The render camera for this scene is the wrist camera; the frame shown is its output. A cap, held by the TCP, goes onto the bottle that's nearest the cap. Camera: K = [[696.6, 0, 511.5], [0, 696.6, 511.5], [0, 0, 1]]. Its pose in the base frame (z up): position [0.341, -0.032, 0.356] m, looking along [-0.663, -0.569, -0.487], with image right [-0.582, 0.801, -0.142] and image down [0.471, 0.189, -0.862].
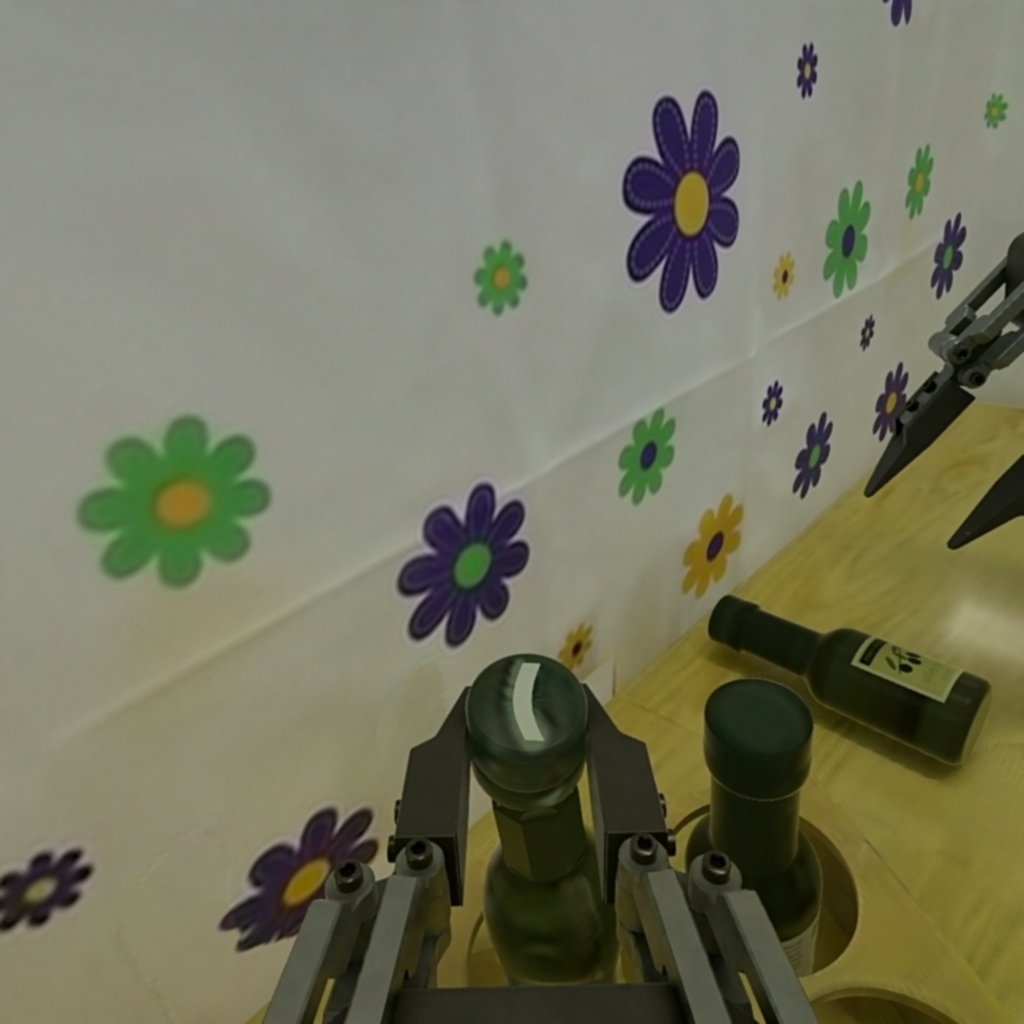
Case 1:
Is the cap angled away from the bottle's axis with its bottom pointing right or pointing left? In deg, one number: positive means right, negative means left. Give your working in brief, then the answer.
Bottom at (528, 757)
20 mm back along its center line: (526, 718)
If it were straight, that would be at (518, 705)
The difference has a component of 6.0 px right
At about 3.83 px/mm, that's 6.0 / 3.83 = 1.6 mm
Its back end leans asin(1.6 / 20) = 5° that way, so its bottom points left
=> -5
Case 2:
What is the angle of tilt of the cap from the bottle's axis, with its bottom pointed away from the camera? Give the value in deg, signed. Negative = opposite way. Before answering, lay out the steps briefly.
Bottom at (528, 757)
20 mm back along its center line: (526, 718)
If it were straight, that would be at (518, 705)
The difference has a component of 13.0 px closer to the camera
At about 2.82 px/mm, that's 13.0 / 2.82 = 4.6 mm
Its back end leans asin(4.6 / 20) = 13° that way, so its bottom points farther from the camera
=> 13
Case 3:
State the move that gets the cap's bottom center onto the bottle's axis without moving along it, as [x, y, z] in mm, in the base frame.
[-0.2, -0.3, 0.0]
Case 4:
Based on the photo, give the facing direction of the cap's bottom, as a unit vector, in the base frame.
[-0.11, -0.22, -0.97]
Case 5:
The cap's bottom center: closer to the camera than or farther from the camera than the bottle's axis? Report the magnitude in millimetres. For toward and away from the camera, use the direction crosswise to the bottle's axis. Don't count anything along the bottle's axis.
Closer, 0.3 mm
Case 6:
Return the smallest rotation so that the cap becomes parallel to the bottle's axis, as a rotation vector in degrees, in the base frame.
[12, -7, 0]
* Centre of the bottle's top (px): (532, 784)
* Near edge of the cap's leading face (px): (537, 812)
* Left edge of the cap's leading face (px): (472, 767)
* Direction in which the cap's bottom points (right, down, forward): [0.03, 0.74, 0.67]
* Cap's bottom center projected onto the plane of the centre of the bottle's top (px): (533, 785)
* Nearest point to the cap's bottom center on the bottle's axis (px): (527, 756)
